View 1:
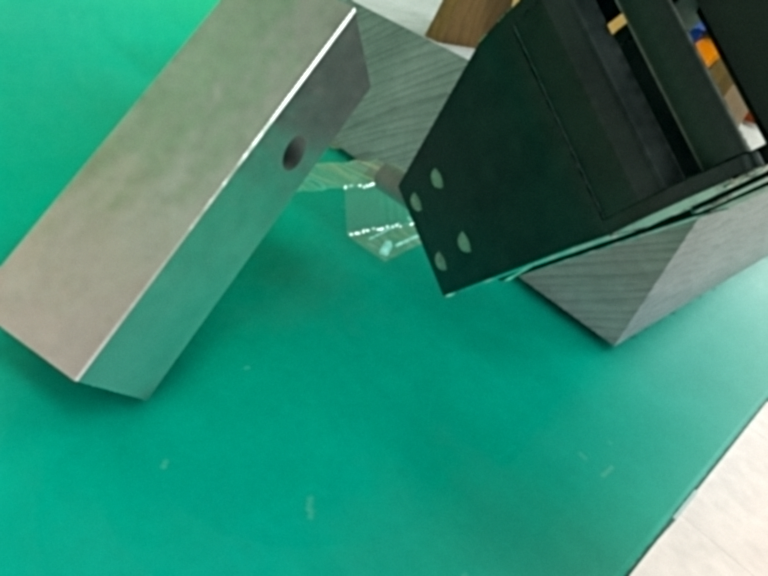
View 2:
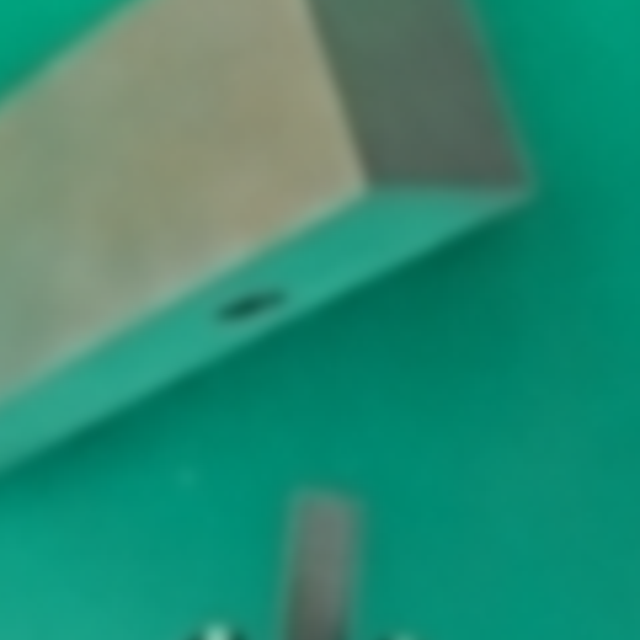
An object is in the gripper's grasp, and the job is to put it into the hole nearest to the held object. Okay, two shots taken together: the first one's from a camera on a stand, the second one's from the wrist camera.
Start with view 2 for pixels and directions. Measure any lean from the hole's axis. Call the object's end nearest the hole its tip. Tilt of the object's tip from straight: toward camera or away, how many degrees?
Away, 6°
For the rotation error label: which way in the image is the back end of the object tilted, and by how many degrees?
Left, 22°
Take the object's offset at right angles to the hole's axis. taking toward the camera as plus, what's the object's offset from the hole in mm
+5.0 mm
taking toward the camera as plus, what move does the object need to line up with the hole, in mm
-5.0 mm
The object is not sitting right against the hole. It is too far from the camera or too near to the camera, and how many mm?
Too near to the camera, by 5.0 mm.
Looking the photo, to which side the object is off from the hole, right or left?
Right
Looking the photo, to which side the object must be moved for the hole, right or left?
Left
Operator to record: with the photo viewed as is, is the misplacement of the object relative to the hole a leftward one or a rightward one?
Rightward
